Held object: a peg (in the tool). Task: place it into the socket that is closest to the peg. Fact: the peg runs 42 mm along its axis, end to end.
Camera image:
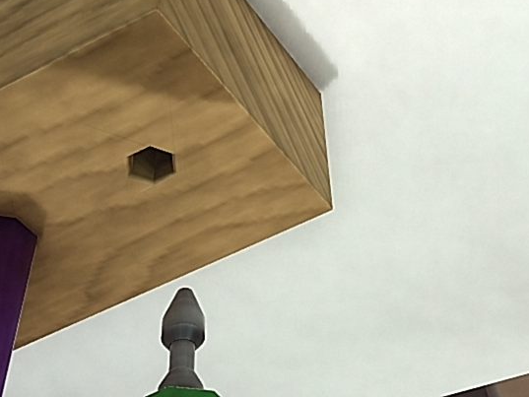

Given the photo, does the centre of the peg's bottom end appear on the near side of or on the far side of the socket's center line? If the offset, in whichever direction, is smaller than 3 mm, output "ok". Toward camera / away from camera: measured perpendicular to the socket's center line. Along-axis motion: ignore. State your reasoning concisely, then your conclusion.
Leading end at (185, 291), socket at (151, 165)
Gap along the axis ≈ 26.1 mm
Pushed straight in, it lands at (192, 120)
Its miss has a component of 46.3 px to the near side
Scale that way ≈ 5.35 px/mm
Offset = 46.3 / 5.35 = 8.7 mm
=> Near side

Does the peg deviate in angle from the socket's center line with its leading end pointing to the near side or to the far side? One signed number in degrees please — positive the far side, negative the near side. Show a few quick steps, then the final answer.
Leading end at (185, 291)
10 mm back along its center line: (181, 369)
If it were straight, that would be at (181, 374)
The difference has a component of 4.6 px to the near side
At about 5.77 px/mm, that's 4.6 / 5.77 = 0.8 mm
Its back end leans asin(0.8 / 10) = 5° that way, so its leading end points to the far side
=> 5

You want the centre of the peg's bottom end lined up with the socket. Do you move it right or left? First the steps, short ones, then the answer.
Leading end at (185, 291), socket at (151, 165)
Gap along the axis ≈ 26.1 mm
Pushed straight in, it lands at (192, 120)
Its miss has a component of 37.7 px right
Scale that way ≈ 7.63 px/mm
Offset = 37.7 / 7.63 = 4.9 mm
=> Left
